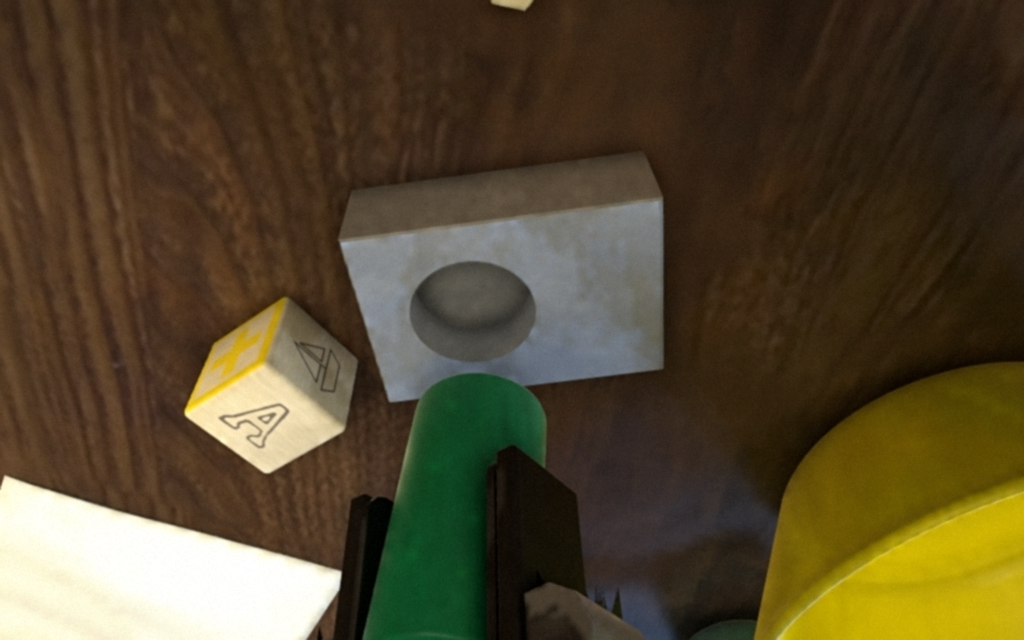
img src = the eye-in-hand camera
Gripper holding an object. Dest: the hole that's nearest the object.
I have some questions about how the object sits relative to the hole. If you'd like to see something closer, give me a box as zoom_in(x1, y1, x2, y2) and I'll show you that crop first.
zoom_in(230, 120, 750, 640)
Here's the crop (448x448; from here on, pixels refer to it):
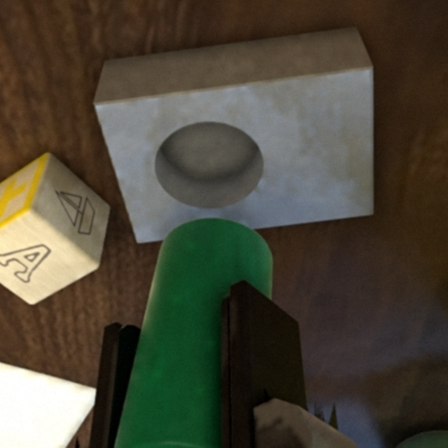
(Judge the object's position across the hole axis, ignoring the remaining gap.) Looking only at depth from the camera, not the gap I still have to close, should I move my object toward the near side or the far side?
Toward the near side.
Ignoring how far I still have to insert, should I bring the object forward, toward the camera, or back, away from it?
I should bring it forward.
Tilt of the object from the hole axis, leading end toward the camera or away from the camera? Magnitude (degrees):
Toward, 1°
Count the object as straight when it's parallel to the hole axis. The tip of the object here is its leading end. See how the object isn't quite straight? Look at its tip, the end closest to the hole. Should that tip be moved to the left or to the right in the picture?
Left
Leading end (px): (216, 257)
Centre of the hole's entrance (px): (209, 167)
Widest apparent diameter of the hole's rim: 109 px
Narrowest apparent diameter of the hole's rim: 86 px
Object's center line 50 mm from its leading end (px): (192, 439)
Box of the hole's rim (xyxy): [154, 121, 263, 208]
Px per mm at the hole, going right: 3.6
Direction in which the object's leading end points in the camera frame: [0.06, -0.62, 0.78]
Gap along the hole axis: 24.9 mm
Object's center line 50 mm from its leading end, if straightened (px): (218, 437)
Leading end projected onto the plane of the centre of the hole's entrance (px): (215, 196)
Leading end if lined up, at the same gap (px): (209, 227)
